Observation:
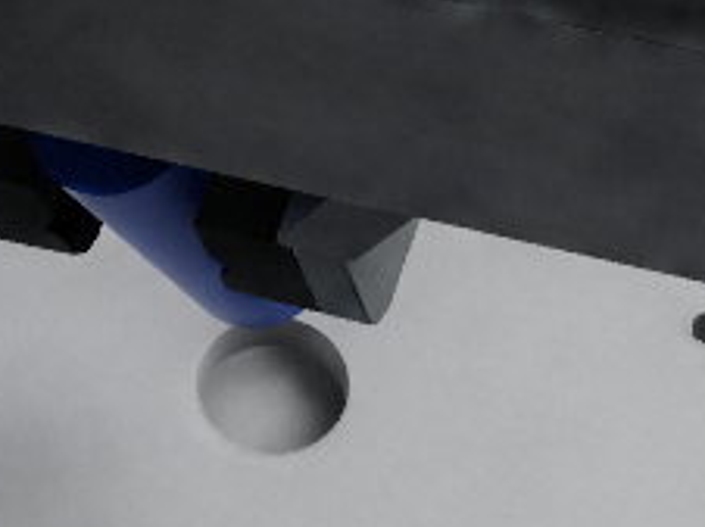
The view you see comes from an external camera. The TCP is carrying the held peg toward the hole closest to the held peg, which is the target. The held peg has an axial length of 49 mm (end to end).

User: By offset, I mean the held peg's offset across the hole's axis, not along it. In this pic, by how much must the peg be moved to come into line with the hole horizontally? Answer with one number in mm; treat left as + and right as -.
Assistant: -1.1 mm
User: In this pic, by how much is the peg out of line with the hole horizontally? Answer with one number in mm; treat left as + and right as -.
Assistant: +1.1 mm
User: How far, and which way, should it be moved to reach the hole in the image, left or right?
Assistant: 1.1 mm right
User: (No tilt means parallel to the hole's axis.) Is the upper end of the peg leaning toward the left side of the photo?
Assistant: Yes
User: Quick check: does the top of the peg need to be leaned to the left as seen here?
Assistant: No.
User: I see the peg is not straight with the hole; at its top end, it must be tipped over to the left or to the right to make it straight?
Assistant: It must be tipped to the right.
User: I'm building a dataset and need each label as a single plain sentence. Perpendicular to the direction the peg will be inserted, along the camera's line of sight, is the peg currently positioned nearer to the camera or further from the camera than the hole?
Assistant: It is positioned nearer to the camera.
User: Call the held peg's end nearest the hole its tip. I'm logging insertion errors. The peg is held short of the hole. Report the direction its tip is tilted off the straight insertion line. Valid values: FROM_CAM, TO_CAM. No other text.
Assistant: FROM_CAM
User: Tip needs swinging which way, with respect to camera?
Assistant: Toward the camera.
